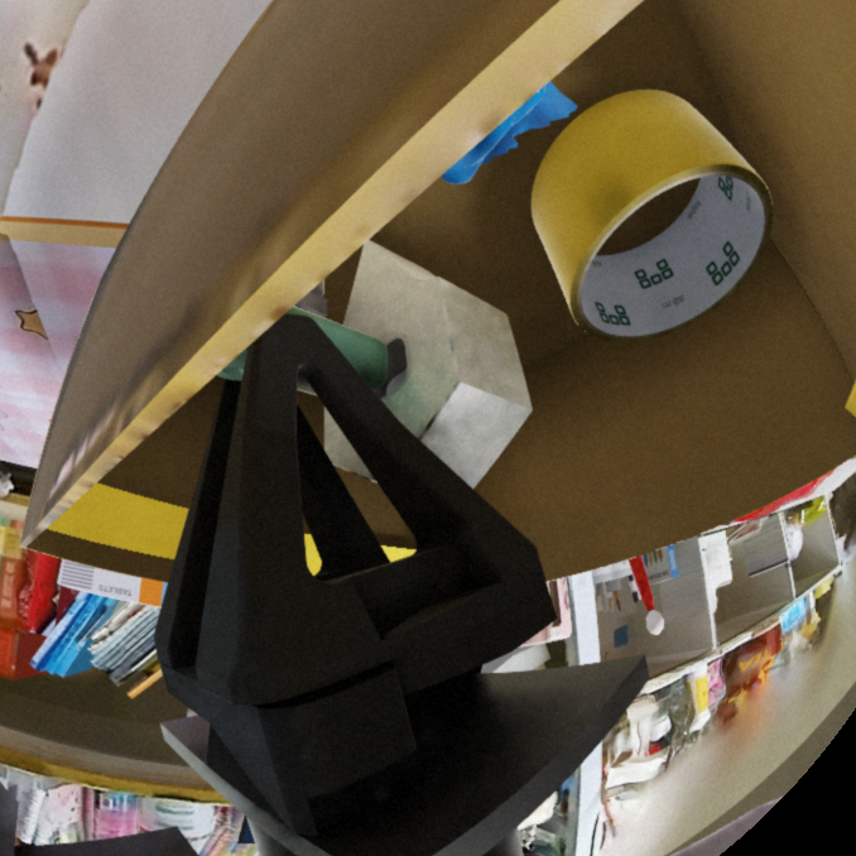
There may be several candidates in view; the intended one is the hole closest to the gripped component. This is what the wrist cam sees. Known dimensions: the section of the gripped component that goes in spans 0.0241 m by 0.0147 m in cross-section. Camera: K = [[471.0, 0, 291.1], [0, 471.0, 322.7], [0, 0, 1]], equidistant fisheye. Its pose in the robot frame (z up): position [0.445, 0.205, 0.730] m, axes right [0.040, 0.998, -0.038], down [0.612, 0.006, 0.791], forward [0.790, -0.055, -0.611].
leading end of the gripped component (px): [368, 375]
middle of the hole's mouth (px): [377, 376]
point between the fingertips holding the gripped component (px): [265, 343]
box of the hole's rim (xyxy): [352, 338, 407, 411]
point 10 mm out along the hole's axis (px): [349, 366]
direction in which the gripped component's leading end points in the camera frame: [0.87, 0.32, 0.37]
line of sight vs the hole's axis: 56 deg
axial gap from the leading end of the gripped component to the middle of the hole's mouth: 2 mm
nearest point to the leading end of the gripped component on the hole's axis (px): [372, 374]
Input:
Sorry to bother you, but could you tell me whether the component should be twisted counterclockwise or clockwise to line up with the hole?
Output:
Counterclockwise
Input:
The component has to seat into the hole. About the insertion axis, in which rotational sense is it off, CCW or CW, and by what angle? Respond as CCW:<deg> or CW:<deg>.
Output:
CW:13
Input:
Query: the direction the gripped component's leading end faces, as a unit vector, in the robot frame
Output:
[0.52, 0.85, 0.00]
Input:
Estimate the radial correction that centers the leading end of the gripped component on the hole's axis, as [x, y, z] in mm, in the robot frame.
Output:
[-1.5, 0.9, 0.4]
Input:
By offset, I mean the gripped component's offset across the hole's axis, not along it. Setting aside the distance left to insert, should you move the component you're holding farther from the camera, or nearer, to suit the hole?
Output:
Nearer
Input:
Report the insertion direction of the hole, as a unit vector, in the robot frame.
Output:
[0.53, 0.85, 0.00]
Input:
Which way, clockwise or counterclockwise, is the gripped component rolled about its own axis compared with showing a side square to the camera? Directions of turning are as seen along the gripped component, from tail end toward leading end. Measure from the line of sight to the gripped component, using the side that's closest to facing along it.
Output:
counterclockwise
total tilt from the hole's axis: 0 deg
